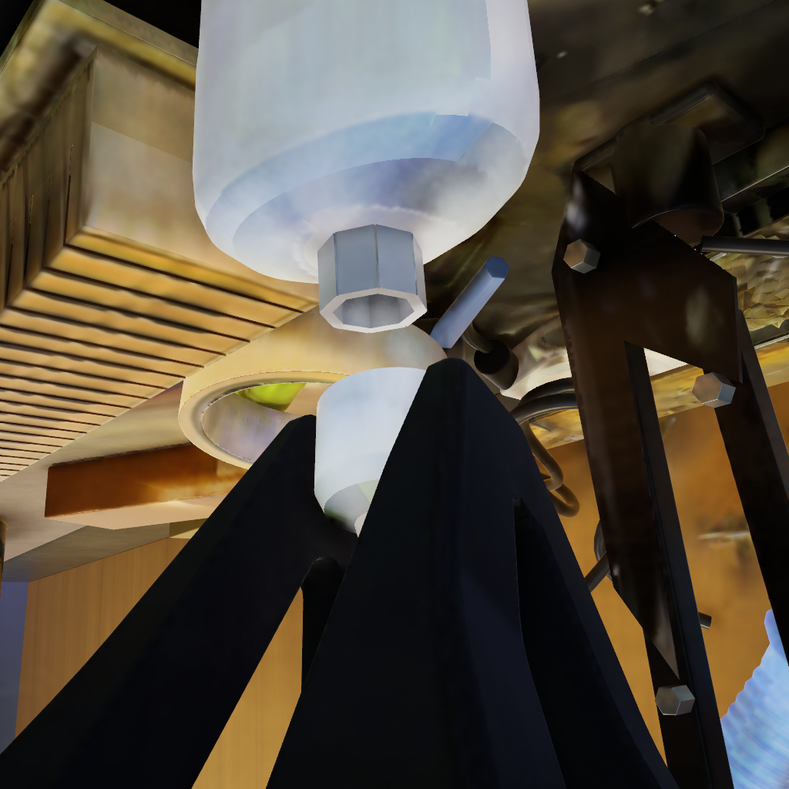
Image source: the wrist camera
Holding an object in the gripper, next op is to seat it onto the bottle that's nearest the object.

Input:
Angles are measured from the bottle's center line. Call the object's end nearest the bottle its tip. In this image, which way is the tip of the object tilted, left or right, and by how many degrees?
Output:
Right, 2 degrees

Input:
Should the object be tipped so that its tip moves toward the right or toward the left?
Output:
Its tip should move toward the left.

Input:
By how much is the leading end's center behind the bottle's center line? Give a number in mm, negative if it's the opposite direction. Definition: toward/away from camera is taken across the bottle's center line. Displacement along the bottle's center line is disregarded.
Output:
-2

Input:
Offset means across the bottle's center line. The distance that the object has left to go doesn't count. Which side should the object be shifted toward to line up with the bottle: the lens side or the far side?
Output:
the far side

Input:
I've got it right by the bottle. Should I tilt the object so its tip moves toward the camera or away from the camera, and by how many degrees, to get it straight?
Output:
Tip toward the camera, 15°

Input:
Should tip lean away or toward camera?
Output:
toward
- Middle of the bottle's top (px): (373, 312)
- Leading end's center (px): (393, 410)
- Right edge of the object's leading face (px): (470, 407)
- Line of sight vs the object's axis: 59°
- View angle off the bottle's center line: 66°
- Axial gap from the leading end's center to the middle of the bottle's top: 13 mm
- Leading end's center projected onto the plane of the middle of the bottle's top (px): (386, 302)
